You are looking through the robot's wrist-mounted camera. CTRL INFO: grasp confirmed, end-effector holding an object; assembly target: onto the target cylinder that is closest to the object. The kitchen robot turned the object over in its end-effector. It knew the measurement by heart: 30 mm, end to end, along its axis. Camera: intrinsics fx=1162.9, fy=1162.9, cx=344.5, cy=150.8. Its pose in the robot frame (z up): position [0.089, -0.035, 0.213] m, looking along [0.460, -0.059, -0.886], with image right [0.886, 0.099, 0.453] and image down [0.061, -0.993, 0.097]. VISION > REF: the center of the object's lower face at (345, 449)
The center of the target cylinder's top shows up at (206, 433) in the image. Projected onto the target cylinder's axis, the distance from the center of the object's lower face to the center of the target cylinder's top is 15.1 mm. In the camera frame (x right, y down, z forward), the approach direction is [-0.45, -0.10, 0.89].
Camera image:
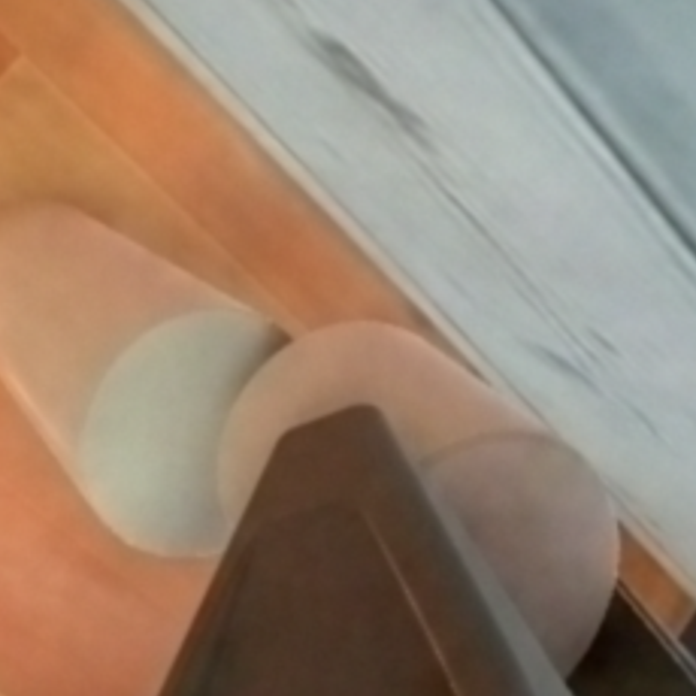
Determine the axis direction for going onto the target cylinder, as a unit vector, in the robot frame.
[0.00, 0.00, -1.00]

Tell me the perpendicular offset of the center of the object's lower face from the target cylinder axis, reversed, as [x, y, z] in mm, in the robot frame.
[-10.0, -2.5, 0.0]

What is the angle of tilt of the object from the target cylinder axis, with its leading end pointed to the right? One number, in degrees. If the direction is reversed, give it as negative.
4
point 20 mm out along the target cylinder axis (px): (276, 496)

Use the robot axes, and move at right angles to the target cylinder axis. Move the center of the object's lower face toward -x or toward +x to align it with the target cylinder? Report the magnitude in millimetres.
-x, 10.0 mm
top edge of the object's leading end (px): (350, 321)
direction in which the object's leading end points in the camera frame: [-0.39, -0.18, 0.90]

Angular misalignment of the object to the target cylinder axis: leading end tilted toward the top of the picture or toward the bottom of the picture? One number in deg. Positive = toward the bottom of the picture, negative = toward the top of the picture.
-5

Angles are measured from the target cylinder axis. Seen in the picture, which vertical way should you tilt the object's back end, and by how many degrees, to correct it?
Up, 5°

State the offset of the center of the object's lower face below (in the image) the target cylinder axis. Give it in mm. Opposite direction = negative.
-1.4

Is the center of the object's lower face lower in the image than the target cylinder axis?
no
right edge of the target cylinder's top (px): (323, 414)
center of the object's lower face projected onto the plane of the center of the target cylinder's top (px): (287, 408)
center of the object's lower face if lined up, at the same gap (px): (257, 479)

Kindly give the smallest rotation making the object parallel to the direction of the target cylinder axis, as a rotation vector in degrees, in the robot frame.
[-5, 3, 0]
